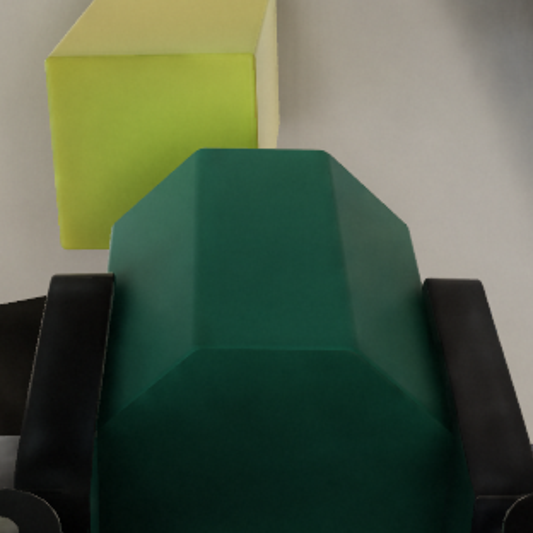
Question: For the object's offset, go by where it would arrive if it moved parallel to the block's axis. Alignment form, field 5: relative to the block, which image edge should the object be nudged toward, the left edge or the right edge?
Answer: Left edge
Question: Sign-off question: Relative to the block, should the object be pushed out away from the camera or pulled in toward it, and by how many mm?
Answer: In toward the camera, 3.9 mm
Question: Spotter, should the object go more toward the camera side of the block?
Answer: Yes
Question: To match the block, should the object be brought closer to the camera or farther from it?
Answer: Closer
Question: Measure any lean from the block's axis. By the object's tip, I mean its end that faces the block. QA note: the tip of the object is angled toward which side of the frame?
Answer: Left
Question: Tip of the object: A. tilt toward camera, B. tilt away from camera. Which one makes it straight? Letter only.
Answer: B
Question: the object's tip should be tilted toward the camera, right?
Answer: no
